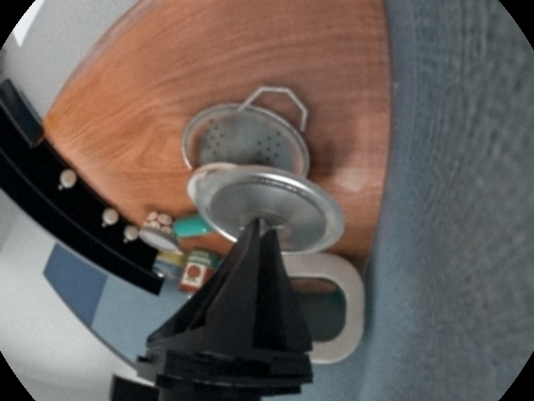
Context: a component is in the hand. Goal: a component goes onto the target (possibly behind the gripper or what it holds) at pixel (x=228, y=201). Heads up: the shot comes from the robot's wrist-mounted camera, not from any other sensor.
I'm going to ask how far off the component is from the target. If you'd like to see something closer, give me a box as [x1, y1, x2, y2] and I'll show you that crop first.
[140, 60, 380, 300]
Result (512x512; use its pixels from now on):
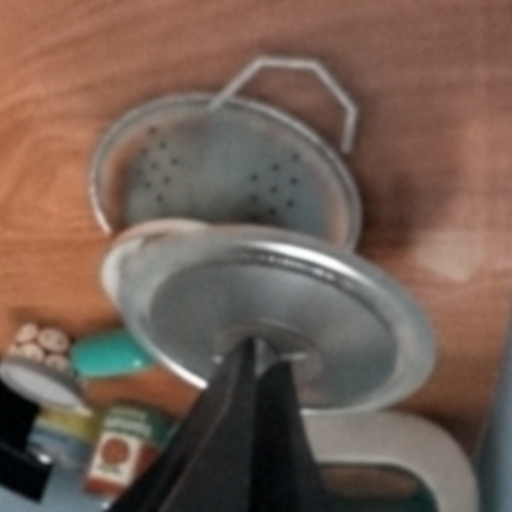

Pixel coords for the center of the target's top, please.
x=187, y=301

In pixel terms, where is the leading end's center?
x=270, y=344

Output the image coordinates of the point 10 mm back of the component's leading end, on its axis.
x=263, y=371

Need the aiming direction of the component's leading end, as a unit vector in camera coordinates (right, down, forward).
[0.21, -0.79, 0.58]

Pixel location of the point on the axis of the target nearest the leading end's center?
x=181, y=320

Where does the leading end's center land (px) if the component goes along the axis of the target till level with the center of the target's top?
x=274, y=325
